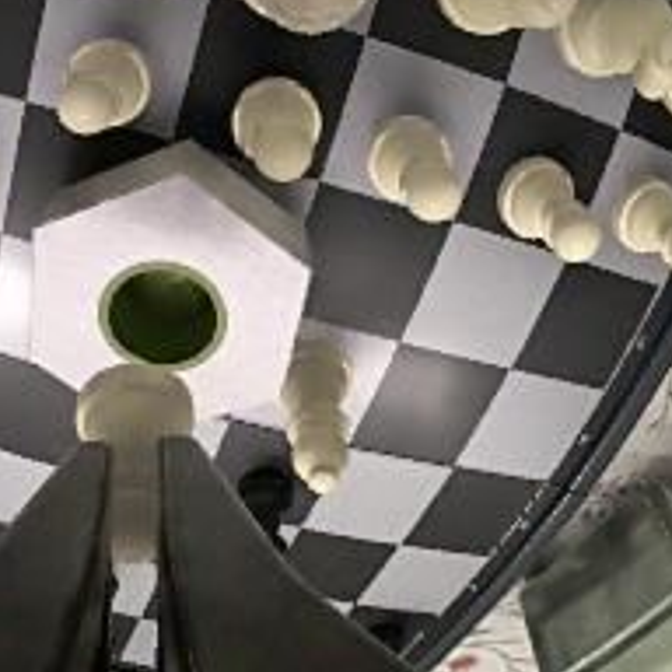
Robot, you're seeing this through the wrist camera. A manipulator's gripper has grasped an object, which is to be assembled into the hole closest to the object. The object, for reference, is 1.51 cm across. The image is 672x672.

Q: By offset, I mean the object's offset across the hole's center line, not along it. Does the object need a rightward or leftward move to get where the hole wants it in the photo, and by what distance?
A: Rightward, 1 mm
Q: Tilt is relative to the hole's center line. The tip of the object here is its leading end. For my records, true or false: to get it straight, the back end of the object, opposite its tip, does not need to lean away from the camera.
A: True
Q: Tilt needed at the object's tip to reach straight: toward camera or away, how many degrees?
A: Away, 5°
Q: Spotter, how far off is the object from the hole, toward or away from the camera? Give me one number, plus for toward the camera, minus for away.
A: +4 mm
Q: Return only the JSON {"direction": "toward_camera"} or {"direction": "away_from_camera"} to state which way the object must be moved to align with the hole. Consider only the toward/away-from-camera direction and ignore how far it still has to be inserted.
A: {"direction": "away_from_camera"}
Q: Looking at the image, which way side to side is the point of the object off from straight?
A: Left
